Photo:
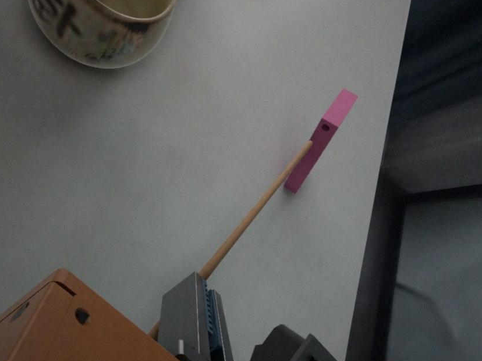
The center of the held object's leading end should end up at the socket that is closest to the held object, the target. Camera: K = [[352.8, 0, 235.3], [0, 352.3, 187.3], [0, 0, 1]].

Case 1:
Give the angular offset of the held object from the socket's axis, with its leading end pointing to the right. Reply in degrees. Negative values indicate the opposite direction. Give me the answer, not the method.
3

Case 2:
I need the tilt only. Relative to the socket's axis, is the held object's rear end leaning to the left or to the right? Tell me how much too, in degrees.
Left, 3 degrees
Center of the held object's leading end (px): (311, 141)
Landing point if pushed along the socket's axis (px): (320, 128)
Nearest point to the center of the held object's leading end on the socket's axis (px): (316, 141)
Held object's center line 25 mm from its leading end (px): (291, 166)

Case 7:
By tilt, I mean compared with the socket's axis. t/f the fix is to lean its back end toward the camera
true

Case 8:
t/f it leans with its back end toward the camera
false

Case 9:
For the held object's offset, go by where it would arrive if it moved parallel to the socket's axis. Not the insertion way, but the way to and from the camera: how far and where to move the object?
3.0 mm closer to the camera
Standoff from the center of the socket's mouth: 0.0168 m
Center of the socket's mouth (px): (325, 127)
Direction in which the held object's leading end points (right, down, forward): [0.61, -0.70, 0.37]

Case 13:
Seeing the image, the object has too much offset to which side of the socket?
The left

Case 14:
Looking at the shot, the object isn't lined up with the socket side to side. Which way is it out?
Left
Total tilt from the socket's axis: 12 degrees
